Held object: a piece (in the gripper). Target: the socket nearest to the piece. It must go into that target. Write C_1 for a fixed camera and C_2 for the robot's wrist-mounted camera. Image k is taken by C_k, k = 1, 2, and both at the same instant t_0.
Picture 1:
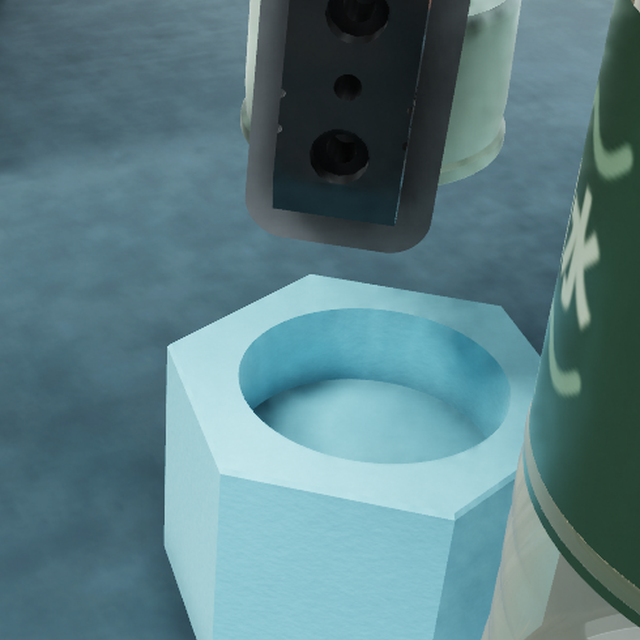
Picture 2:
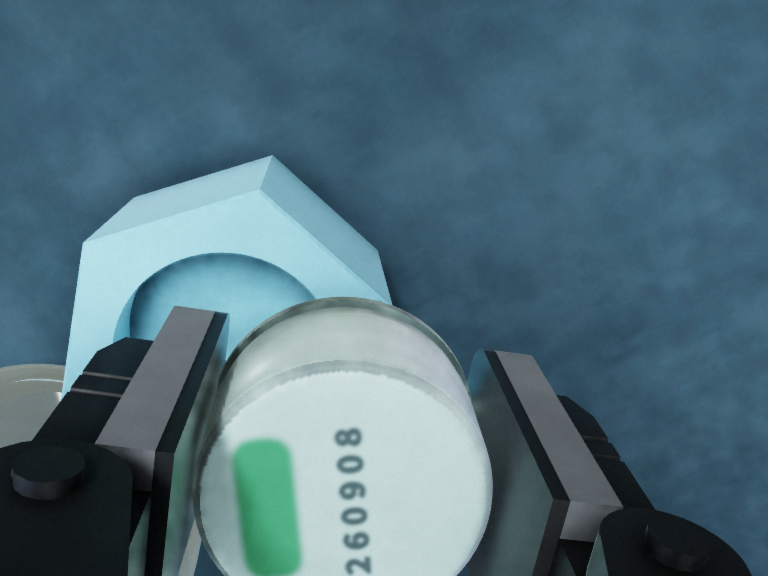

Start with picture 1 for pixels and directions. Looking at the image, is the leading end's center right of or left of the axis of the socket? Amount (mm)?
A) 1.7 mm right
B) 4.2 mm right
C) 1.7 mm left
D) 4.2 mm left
D
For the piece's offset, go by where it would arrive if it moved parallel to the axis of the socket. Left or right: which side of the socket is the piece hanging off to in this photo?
left
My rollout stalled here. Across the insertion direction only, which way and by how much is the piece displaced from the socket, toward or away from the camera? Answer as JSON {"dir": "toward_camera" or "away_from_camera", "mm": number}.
{"dir": "away_from_camera", "mm": 17.8}
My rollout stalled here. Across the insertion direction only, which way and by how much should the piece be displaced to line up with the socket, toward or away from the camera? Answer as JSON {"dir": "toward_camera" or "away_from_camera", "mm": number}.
{"dir": "toward_camera", "mm": 17.8}
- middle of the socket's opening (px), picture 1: [373, 380]
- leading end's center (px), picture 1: [371, 129]
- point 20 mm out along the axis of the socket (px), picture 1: [391, 245]
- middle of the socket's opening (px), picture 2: [225, 359]
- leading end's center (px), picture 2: [342, 418]
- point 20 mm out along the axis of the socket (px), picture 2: [209, 415]
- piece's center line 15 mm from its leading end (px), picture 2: [343, 478]
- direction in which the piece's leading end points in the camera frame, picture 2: [-0.06, -0.29, 0.95]
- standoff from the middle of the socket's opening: 26.7 mm
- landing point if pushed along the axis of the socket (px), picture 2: [337, 343]
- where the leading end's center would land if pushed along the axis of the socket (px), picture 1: [351, 306]
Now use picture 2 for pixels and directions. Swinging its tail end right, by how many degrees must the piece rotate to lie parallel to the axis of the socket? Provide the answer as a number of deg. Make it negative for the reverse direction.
1
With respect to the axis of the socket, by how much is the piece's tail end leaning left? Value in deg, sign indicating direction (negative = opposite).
1
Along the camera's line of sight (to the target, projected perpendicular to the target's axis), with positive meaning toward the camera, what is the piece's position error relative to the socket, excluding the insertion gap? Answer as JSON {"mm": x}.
{"mm": 4.8}
